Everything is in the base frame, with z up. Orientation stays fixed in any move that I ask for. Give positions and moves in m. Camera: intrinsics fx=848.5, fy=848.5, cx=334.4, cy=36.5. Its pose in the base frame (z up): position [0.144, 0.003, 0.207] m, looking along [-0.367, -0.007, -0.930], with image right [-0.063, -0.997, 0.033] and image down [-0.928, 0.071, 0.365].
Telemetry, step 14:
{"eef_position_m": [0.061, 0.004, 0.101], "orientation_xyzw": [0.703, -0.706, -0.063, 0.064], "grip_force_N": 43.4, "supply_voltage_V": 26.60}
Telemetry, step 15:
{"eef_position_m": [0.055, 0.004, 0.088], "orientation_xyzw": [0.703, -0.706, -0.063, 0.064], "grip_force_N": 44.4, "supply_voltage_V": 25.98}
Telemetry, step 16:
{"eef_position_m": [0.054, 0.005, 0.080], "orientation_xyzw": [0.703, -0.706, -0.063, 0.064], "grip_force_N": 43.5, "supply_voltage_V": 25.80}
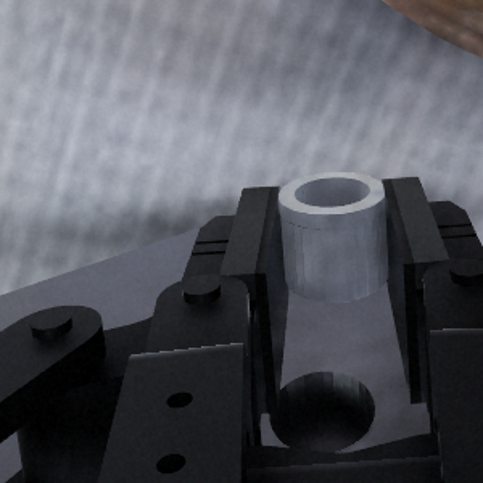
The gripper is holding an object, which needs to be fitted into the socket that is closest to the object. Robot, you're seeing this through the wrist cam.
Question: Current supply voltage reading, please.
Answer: 25.80 V
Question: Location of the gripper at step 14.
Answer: [0.061, 0.004, 0.101]
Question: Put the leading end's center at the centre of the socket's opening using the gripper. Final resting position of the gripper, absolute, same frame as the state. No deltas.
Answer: [0.027, 0.010, 0.083]
